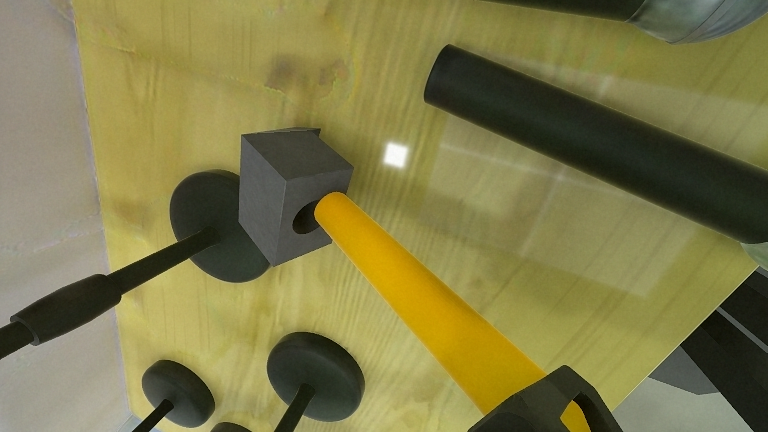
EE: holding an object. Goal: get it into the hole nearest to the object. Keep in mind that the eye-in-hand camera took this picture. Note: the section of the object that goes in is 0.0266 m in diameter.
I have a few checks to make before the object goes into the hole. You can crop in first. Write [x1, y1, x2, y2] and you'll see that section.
[270, 130, 470, 330]
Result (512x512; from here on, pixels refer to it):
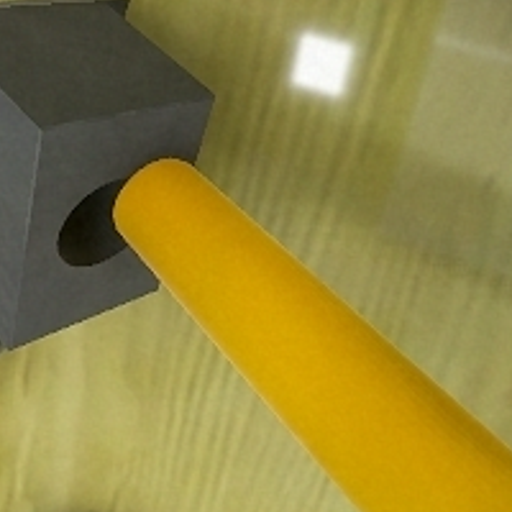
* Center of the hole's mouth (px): [107, 223]
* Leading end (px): [150, 194]
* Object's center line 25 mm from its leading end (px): [212, 256]
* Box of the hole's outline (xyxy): [57, 178, 153, 267]
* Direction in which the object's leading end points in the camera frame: [-0.67, -0.61, 0.43]
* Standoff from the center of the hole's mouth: 0.8 mm
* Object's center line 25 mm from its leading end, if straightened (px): [213, 255]
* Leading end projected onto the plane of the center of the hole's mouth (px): [149, 192]
